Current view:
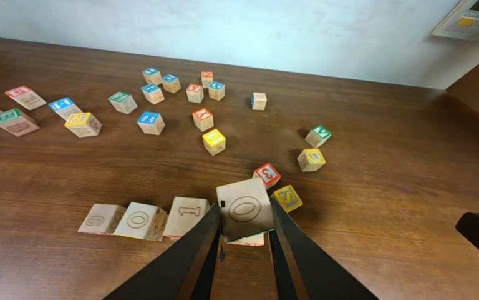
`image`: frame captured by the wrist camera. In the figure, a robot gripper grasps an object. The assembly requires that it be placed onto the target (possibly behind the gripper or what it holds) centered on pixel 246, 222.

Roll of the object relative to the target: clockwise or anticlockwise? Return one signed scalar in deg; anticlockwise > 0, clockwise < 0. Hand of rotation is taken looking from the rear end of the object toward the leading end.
17.4

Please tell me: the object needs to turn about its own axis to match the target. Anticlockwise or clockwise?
clockwise

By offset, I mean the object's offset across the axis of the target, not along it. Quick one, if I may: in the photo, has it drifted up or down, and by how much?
Up, 2.6 mm

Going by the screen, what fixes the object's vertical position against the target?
Bring it lower

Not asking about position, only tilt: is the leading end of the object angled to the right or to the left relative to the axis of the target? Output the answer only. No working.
right

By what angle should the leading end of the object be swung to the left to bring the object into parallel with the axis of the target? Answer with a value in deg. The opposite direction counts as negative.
5.3

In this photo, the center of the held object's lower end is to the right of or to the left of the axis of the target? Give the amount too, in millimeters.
left, 4.3 mm

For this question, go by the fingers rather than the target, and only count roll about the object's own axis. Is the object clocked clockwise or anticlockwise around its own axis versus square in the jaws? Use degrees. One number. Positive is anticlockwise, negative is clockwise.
14.8

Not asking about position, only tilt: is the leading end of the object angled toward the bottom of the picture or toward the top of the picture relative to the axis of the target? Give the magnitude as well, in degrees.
up, 2.0°
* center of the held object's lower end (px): (244, 214)
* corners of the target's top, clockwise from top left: (231, 203), (262, 205), (263, 245), (227, 242)
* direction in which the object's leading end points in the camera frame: [0.01, 0.55, 0.83]
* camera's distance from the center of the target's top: 13.6 cm
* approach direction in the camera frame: [-0.09, 0.58, 0.81]

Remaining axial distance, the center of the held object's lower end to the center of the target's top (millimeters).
Can't tell exactly when looking along the axis: about 18 to 33 mm. A look from the side would help.
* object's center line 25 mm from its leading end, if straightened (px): (248, 205)
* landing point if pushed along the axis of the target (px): (241, 219)
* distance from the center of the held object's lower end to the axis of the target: 5.0 mm
